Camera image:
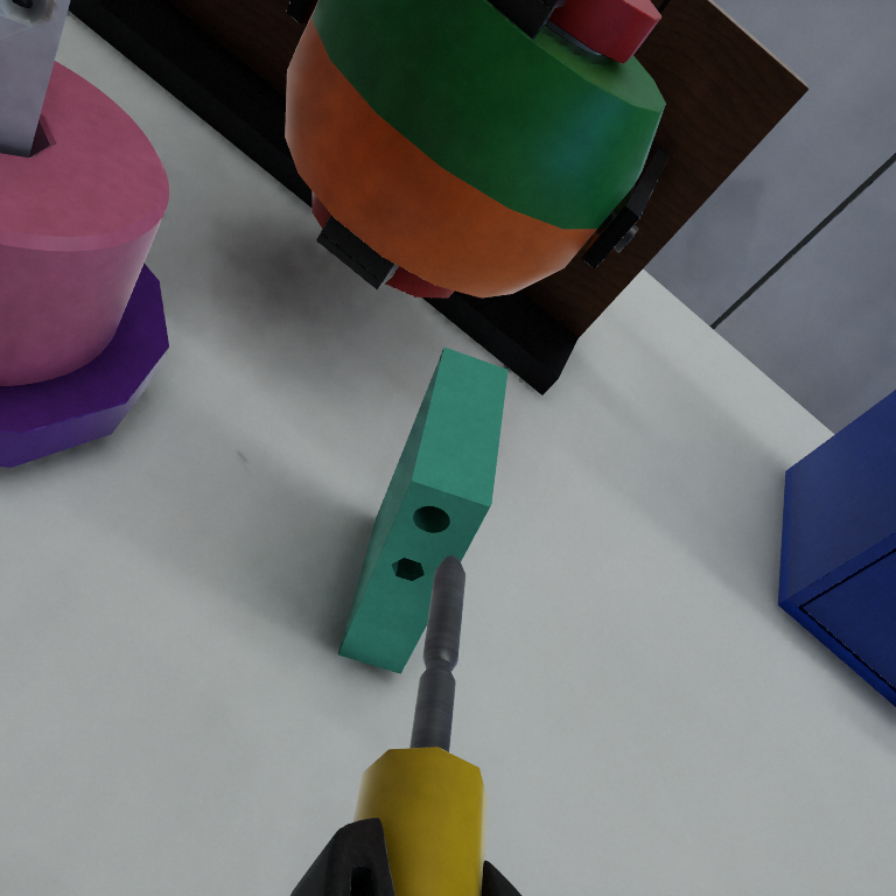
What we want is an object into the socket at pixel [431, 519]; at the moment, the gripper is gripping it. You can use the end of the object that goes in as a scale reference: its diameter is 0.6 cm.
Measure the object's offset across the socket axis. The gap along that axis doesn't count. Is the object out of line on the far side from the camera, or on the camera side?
On the camera side, 6.8 mm.
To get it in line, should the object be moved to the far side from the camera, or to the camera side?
To the far side from the camera, 6.8 mm.
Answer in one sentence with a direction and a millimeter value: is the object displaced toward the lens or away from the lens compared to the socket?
It is displaced 6.8 mm toward the lens.
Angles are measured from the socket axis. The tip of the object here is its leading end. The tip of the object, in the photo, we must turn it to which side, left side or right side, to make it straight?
right
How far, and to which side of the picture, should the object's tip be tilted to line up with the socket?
1.6° to the right
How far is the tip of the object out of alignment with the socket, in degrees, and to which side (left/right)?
1.6 degrees, left
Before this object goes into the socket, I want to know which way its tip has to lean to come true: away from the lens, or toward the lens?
Toward the lens
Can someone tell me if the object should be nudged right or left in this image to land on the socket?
It should be nudged left.
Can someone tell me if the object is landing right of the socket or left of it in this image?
It's landing right of it.
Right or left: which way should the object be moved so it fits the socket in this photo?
left
